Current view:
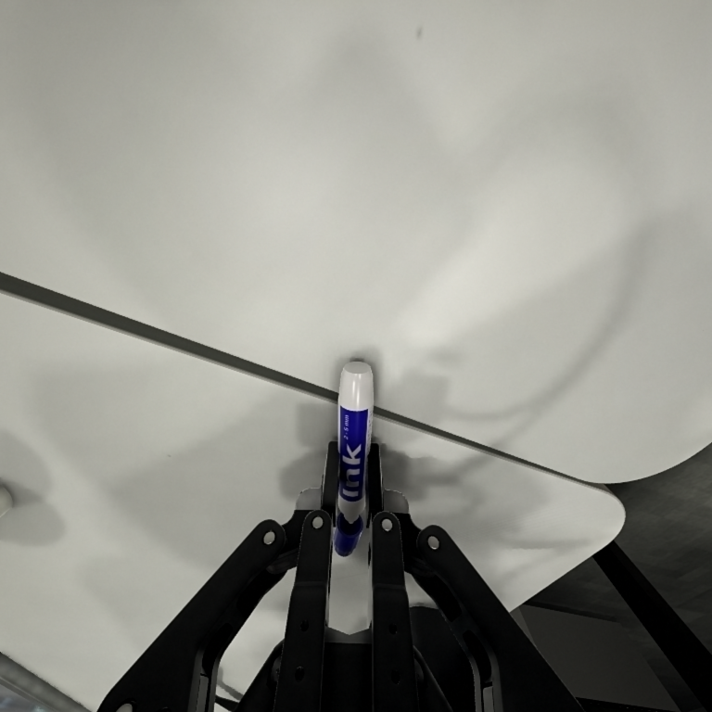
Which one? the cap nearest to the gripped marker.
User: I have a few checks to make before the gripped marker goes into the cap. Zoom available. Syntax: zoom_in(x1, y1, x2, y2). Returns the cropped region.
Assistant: zoom_in(290, 480, 390, 580)
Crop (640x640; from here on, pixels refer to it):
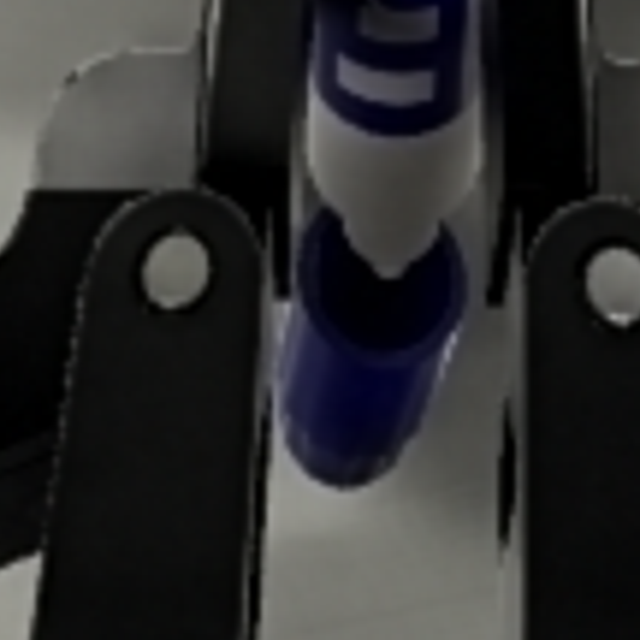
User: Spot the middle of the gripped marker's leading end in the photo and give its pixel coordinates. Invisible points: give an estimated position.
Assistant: [389, 258]
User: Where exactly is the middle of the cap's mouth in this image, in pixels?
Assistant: [382, 273]
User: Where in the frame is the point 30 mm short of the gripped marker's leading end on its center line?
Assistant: [397, 67]
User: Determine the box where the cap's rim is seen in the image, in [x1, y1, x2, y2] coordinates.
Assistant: [313, 203, 450, 350]
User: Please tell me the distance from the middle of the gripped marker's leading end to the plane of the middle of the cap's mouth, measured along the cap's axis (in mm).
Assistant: 2.9 mm
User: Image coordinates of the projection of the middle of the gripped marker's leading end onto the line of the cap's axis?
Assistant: [386, 257]
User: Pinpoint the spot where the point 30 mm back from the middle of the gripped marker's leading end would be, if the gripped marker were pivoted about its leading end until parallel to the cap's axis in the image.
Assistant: [442, 68]
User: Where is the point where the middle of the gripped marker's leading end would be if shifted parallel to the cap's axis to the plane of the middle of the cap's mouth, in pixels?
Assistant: [384, 274]
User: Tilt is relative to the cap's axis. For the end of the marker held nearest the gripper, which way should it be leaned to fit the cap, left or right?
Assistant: right
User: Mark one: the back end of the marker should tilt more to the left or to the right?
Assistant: right
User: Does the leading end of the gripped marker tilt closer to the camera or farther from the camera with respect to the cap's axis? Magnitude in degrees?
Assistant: farther, 2.6°
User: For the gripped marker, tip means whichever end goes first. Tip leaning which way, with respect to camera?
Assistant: Away from the camera.
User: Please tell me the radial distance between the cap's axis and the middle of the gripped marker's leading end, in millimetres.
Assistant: 0.3 mm
